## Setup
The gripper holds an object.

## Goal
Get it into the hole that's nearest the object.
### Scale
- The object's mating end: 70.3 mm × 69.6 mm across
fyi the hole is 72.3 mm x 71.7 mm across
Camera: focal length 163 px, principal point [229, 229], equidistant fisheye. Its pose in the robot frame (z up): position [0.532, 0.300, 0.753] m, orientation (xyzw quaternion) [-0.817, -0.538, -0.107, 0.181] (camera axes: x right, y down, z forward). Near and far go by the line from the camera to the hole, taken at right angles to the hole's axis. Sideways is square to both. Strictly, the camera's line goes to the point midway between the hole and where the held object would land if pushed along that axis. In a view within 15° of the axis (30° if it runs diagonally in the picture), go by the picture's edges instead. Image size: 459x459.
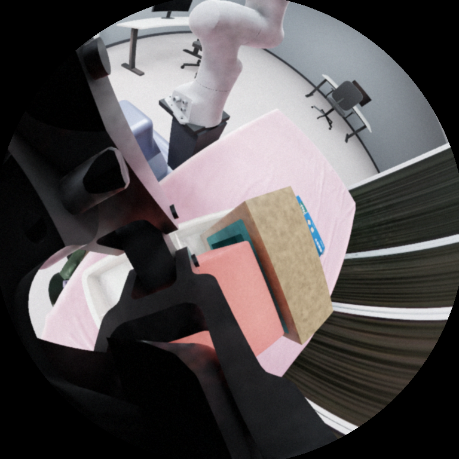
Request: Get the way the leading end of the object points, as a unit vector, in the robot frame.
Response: [0.02, 1.00, -0.07]
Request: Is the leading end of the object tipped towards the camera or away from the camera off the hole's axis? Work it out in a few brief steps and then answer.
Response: If it were straight, the object would be seen about 71° from end-on
It's seen about 67° from end-on
Its rear end leans 71 - 67 = 4° towards the camera, so its leading end points away from the camera
Answer: away
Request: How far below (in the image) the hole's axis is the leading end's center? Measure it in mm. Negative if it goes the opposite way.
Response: 6.9
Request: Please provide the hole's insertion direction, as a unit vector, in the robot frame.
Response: [0.00, 1.00, 0.00]
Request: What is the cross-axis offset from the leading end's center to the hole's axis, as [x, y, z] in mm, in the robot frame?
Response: [-3.1, 0.0, -12.6]
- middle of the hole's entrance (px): [239, 278]
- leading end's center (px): [242, 286]
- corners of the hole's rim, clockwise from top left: [211, 244], [241, 233], [279, 323], [238, 303]
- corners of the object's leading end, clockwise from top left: [210, 250], [249, 239], [286, 333], [237, 311]
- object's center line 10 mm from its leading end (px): [231, 292]
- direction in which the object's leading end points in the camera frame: [0.82, -0.33, 0.47]
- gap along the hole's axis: 5.5 mm
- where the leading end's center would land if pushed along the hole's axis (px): [247, 283]
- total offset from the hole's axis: 13.0 mm
